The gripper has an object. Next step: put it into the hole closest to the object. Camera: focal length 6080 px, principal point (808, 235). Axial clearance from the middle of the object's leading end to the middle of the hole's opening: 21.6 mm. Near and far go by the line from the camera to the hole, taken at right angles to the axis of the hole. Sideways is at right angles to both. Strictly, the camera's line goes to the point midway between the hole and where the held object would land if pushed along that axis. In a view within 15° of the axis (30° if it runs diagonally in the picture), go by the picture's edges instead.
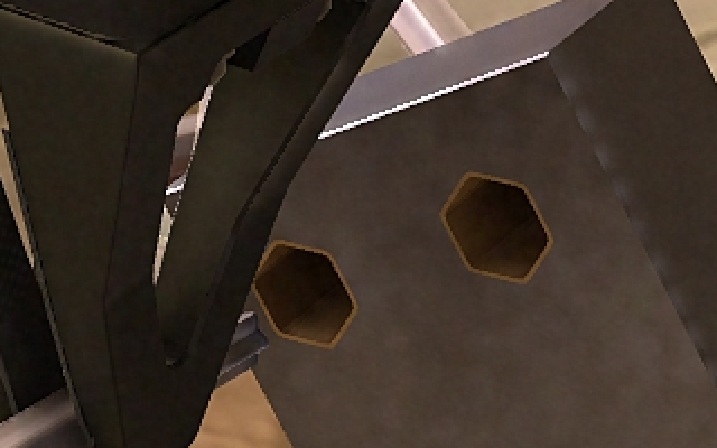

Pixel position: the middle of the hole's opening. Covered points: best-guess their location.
(303, 294)
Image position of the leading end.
(243, 333)
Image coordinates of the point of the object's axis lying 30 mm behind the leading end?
(100, 418)
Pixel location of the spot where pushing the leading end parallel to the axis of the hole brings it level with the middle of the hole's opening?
(334, 261)
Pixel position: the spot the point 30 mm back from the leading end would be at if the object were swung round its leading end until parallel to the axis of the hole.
(111, 440)
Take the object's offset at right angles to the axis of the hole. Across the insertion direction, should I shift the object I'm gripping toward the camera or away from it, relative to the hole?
I should shift it away from the camera.
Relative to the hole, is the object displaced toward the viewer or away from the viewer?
Toward the viewer
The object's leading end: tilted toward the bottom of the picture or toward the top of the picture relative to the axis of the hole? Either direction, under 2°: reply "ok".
down
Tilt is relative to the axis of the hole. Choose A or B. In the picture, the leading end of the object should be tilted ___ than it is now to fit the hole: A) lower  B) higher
B
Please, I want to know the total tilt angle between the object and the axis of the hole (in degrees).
5.7°
